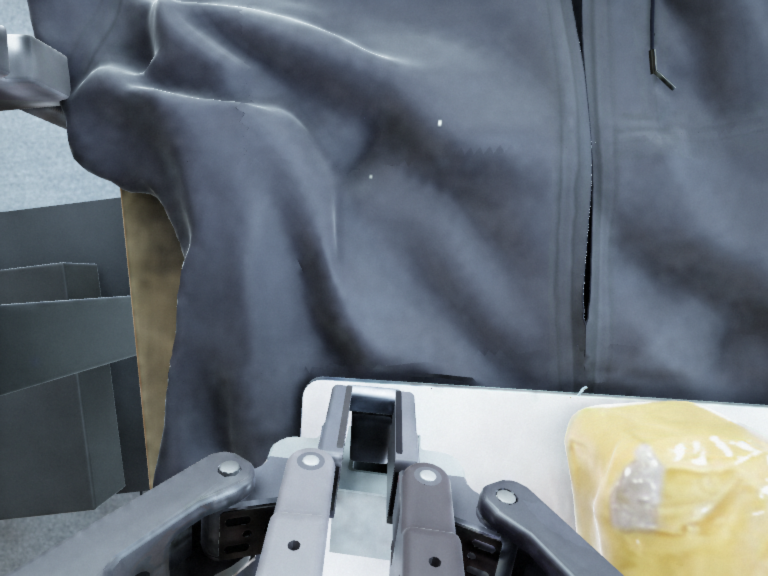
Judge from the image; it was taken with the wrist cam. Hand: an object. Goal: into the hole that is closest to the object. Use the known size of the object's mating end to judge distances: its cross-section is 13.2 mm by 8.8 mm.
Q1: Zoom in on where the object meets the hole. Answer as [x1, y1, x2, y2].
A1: [300, 350, 450, 500]
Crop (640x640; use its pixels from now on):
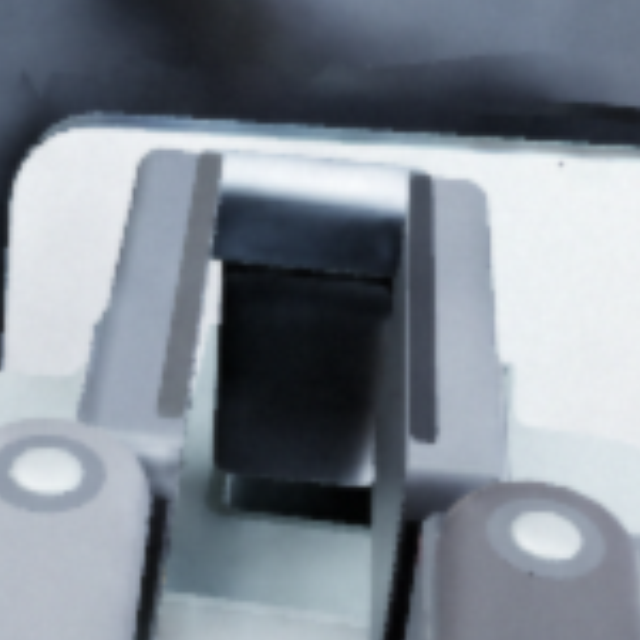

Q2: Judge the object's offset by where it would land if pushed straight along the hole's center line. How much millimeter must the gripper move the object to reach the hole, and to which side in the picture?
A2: 2.1 mm to the right

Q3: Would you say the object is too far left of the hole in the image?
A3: Yes

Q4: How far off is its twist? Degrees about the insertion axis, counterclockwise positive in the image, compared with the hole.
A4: +3

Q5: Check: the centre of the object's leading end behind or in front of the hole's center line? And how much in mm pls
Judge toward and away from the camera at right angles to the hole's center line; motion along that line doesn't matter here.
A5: 0.1 mm in front

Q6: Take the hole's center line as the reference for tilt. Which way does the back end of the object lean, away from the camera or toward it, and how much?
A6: Away from the camera, 2 degrees.

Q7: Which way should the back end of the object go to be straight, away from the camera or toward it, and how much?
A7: Toward the camera, 2 degrees.

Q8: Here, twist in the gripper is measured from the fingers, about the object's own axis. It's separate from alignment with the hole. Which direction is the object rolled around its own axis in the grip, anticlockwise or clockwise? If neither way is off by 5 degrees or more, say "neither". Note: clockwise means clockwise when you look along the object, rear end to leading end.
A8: neither
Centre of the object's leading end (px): (294, 454)
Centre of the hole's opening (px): (319, 476)
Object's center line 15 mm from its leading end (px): (307, 292)
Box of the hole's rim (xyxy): [219, 423, 414, 532]
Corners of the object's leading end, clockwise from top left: (216, 413), (378, 427), (375, 496), (207, 482)
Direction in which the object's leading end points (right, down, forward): [-0.08, 0.94, 0.34]
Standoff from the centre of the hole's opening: 2.1 mm
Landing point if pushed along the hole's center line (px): (292, 475)
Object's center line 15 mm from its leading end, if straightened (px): (309, 296)
